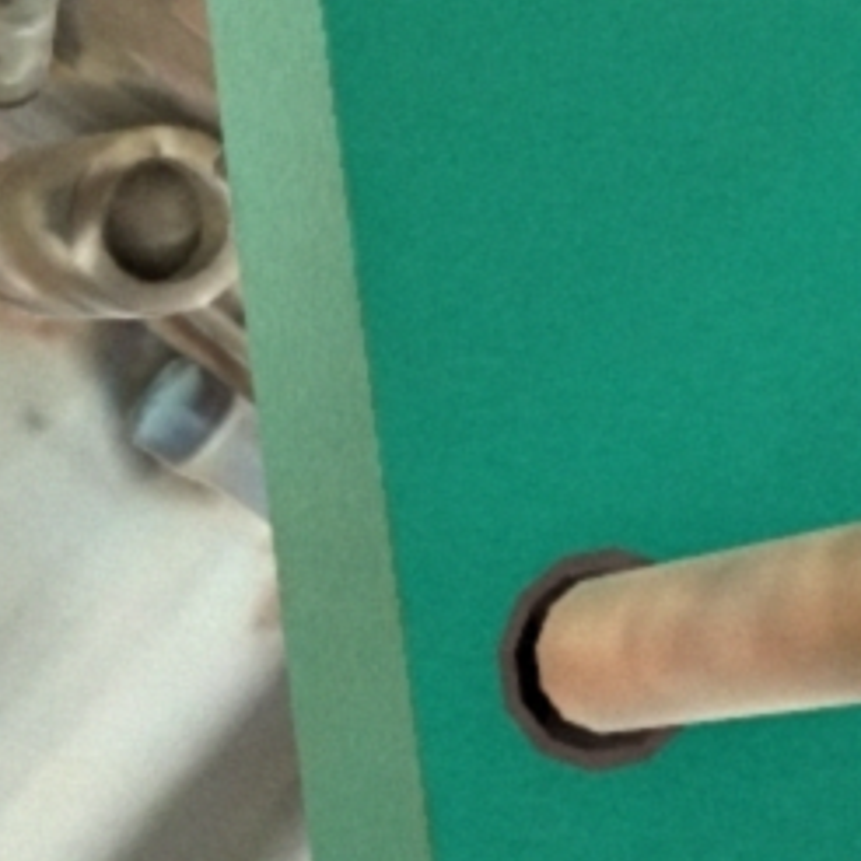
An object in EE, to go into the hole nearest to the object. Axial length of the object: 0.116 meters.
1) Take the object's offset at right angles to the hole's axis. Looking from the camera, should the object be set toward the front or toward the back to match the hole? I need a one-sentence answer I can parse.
It should be set toward the back.
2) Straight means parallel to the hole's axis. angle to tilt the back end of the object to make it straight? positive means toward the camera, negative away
+7°
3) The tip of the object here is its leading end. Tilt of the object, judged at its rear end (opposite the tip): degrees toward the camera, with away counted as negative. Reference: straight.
-7°
